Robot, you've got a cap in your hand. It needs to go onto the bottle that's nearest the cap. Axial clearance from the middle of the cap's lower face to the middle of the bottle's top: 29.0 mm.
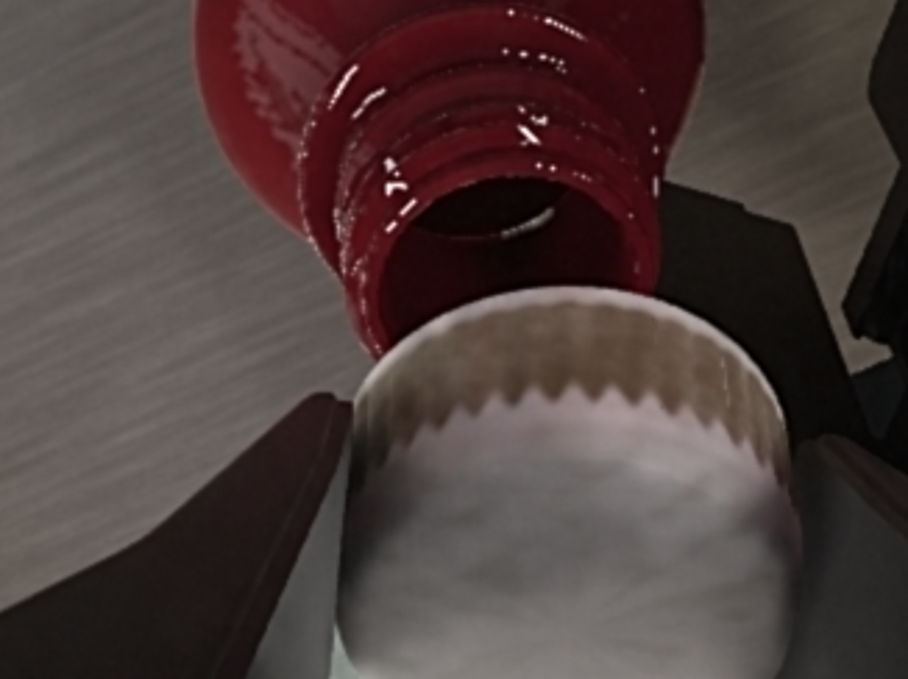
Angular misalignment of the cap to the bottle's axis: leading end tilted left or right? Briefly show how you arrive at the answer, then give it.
Leading end at (563, 462)
10 mm back along its center line: (568, 568)
If it were straight, that would be at (586, 556)
The difference has a component of 19.8 px left
At about 15.75 px/mm, that's 19.8 / 15.75 = 1.3 mm
Its rear end leans asin(1.3 / 10) = 7° that way, so its leading end points right
Answer: right
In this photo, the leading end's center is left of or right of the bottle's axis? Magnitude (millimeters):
1.0 mm right
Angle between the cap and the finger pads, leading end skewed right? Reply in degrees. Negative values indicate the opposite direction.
-1
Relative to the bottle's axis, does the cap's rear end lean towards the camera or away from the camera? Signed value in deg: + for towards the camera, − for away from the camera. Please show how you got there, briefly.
Leading end at (563, 462)
10 mm back along its center line: (568, 568)
If it were straight, that would be at (586, 556)
The difference has a component of 8.5 px away from the camera
At about 11.96 px/mm, that's 8.5 / 11.96 = 0.7 mm
Its rear end leans asin(0.7 / 10) = 4° that way, so its leading end points towards the camera
Answer: -4
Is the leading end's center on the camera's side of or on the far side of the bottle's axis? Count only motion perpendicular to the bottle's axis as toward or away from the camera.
camera's side
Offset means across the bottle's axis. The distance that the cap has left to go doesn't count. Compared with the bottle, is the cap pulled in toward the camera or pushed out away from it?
Pulled in
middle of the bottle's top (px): (510, 292)
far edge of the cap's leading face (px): (600, 612)
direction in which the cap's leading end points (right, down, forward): [-0.03, -0.63, 0.78]
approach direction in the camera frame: [-0.15, -0.55, 0.82]
